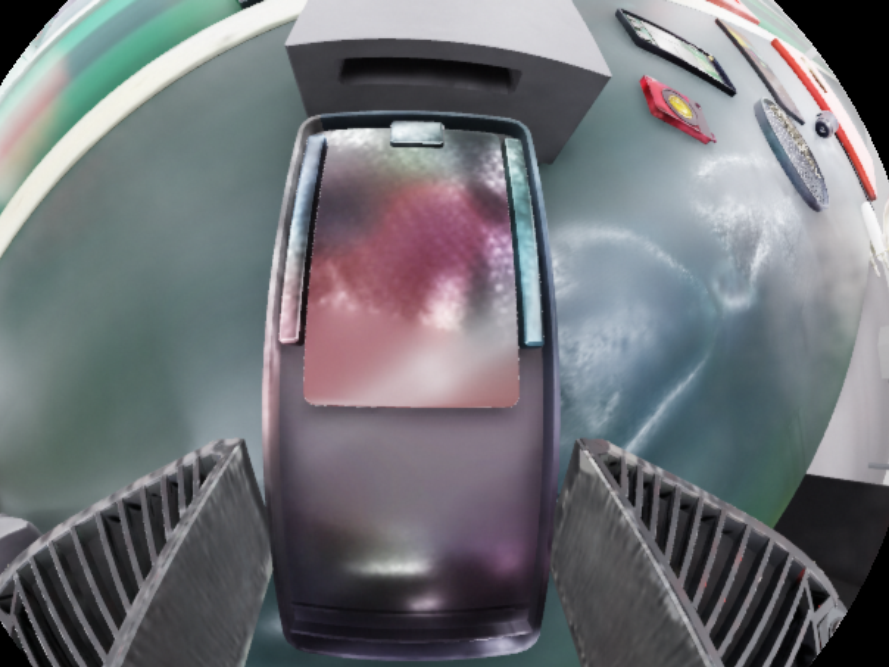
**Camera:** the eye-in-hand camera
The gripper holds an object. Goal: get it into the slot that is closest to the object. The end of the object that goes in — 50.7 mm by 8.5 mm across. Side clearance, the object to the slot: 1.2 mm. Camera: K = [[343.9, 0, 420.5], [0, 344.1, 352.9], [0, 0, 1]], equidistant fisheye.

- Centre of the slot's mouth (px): (428, 72)
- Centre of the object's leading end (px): (414, 122)
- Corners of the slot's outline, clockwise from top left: (333, 59), (523, 70), (513, 95), (338, 85)
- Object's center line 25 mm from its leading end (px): (412, 212)
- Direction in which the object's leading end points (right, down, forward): [0.01, -0.99, 0.12]
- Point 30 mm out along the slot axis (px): (427, 145)
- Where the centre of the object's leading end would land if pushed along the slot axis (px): (417, 53)
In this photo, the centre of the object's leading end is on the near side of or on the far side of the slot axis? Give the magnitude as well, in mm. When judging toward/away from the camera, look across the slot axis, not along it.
Near side, 7 mm
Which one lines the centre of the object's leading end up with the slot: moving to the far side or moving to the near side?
Far side
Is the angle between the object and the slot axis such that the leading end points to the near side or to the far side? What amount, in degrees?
Far side, 1°
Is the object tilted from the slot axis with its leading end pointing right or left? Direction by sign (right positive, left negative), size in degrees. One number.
0
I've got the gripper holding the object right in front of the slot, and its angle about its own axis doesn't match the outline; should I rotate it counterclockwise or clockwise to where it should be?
Rotate it 2° clockwise.
